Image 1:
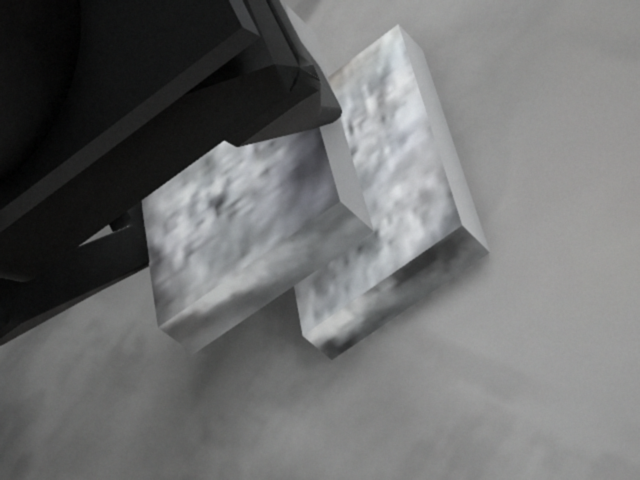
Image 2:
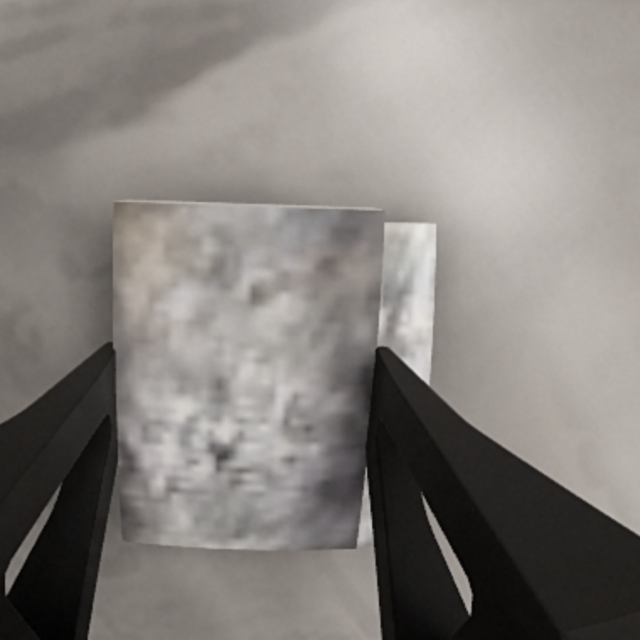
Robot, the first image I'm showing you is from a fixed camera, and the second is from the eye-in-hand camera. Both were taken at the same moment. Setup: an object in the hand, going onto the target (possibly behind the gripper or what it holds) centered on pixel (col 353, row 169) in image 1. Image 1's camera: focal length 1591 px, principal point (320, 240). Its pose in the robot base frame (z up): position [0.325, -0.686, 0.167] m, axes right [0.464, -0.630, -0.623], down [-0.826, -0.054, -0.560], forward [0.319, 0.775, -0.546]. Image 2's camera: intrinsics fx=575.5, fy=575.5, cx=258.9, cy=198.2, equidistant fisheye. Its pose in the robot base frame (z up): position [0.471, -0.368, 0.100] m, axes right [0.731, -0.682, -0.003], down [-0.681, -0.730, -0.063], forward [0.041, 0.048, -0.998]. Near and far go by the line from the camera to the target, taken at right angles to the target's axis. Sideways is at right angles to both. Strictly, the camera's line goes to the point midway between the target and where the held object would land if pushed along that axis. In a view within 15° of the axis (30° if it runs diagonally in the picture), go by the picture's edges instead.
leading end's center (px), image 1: (257, 185)
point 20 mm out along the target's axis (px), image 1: (298, 116)
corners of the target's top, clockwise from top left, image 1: (264, 124), (399, 22), (463, 224), (301, 337)
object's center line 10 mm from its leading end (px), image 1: (230, 162)
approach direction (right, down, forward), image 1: [0.62, 0.56, 0.55]
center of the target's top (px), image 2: (339, 397)
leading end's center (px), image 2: (244, 376)
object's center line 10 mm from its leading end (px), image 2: (243, 392)
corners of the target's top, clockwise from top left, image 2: (248, 217), (437, 222), (414, 543), (241, 547)
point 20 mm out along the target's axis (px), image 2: (352, 424)
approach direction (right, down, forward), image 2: [0.00, 0.06, 1.00]
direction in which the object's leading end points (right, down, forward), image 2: [-0.01, -0.03, 1.00]
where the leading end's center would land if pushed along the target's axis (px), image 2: (245, 368)
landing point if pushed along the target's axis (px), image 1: (278, 204)
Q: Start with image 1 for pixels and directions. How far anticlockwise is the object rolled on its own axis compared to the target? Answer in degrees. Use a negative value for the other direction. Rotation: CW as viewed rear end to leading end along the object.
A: 0
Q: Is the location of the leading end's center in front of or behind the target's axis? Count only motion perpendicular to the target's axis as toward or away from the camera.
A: behind
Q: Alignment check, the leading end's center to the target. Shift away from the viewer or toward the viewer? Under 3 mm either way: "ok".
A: toward
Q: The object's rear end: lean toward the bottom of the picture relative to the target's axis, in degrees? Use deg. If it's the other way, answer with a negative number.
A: 1
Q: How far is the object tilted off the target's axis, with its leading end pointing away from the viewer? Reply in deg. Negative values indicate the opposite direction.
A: 5
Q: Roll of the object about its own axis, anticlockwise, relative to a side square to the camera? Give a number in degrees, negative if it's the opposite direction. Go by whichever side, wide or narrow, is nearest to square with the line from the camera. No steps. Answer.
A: -23
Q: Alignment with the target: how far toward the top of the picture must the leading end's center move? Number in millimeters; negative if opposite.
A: 18
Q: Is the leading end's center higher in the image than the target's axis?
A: no
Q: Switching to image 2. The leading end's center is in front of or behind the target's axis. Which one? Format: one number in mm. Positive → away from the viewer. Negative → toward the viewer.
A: -11
